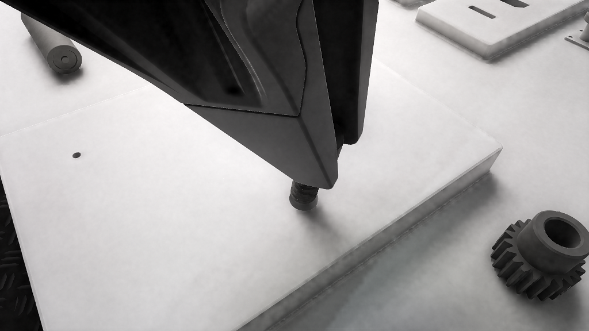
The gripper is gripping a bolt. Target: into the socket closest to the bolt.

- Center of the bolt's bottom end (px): x=303, y=193
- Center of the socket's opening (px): x=303, y=198
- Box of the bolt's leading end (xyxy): [290, 181, 316, 204]
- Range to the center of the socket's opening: 12.0 cm
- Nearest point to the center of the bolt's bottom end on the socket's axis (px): x=304, y=193
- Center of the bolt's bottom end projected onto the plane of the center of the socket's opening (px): x=303, y=198
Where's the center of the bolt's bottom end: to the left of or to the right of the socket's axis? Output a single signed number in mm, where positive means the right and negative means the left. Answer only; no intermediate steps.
0
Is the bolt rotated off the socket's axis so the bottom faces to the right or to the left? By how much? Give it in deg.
6° left
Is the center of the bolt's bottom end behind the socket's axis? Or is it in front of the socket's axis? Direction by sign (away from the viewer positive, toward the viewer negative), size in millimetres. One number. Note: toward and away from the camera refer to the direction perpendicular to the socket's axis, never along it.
0
